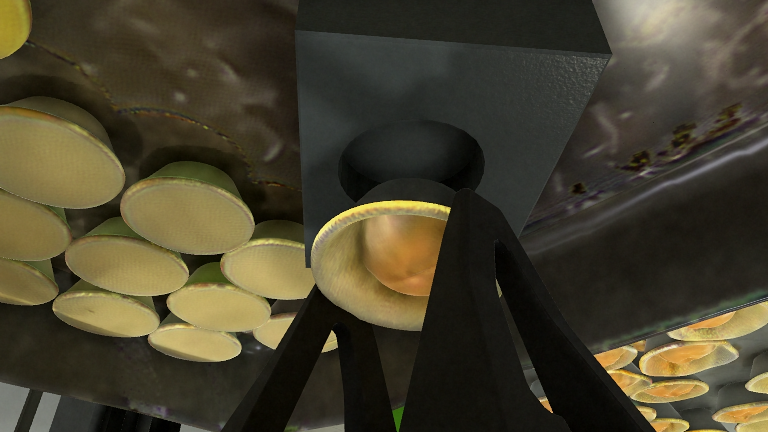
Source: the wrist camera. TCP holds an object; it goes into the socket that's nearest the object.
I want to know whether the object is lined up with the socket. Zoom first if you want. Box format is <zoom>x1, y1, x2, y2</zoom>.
<zoom>310, 90, 580, 360</zoom>
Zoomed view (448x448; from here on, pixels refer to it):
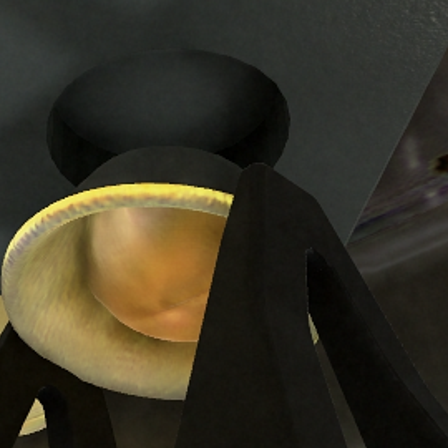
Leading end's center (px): (173, 210)
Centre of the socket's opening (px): (169, 138)
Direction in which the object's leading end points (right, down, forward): [0.11, -0.73, 0.68]
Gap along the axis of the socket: 17.0 mm
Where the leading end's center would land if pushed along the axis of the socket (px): (170, 136)

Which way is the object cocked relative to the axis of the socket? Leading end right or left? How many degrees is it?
Right, 6 degrees

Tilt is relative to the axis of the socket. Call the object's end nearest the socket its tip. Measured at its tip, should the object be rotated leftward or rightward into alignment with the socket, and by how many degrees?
Leftward, 6°

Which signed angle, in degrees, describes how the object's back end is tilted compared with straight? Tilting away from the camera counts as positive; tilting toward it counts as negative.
-7°

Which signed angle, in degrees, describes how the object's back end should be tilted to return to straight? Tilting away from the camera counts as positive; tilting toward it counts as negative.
+7°

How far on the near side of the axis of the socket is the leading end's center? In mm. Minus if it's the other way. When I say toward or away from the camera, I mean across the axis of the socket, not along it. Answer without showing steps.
0.6

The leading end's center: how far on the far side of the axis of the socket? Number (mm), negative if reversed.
-0.6
